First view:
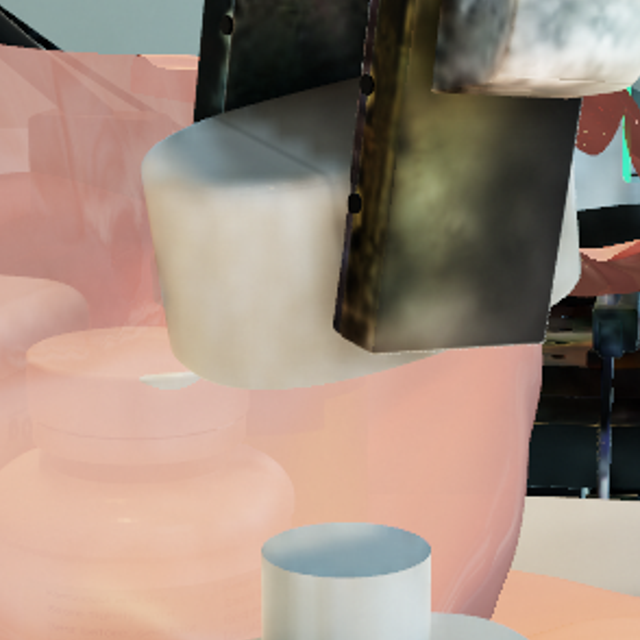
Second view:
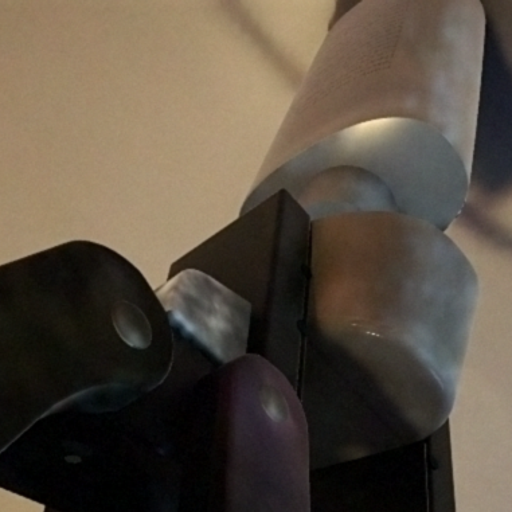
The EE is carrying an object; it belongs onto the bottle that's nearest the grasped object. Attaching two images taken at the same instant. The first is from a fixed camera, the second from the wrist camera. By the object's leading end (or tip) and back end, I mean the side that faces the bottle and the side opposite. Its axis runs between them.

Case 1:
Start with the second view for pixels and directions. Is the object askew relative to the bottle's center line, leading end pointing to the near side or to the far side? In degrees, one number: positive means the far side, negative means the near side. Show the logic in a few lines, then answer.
Leading end at (331, 300)
10 mm back along its center line: (313, 350)
If it were straight, that would be at (319, 339)
The difference has a component of 13.3 px to the far side
At about 5.75 px/mm, that's 13.3 / 5.75 = 2.3 mm
Its back end leans asin(2.3 / 10) = 13° that way, so its leading end points to the near side
So: -13

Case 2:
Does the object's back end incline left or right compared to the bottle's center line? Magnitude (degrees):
3° left

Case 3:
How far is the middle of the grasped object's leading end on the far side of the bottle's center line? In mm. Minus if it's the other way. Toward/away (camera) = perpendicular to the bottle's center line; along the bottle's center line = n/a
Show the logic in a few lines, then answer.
The second view: leading end at (331, 300), bottle at (335, 248)
The first view: leading end at (382, 306), bottle at (346, 548)
Let g be the gap along the axis, d the offset away from the second view's camera, and s the offset to the right in the second view
s ≈ 1.6 mm
In the second view it looks 7.5 mm out along the axis: 0.52 g + 0.86 d - 0.01 s = 7.5
In the first view it looks 25.7 mm out along the axis: 0.94 g - 0.32 d - 0.11 s = 25.7
Solving: g = 25.3 mm, d = -6.6 mm
So: -6.6

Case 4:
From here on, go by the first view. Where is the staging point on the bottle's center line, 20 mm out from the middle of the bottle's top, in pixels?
(347, 367)

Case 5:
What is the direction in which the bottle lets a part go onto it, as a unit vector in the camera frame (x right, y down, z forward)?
[-0.05, 0.96, 0.29]

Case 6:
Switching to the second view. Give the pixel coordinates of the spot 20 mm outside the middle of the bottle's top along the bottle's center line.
(316, 312)

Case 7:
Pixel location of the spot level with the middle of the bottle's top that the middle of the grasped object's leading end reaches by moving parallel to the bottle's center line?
(354, 218)

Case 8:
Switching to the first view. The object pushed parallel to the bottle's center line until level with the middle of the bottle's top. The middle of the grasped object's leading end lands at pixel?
(380, 531)

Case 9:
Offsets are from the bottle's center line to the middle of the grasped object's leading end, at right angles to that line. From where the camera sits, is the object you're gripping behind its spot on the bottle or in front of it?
Behind

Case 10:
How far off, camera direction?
5.7 mm too far from the camera.
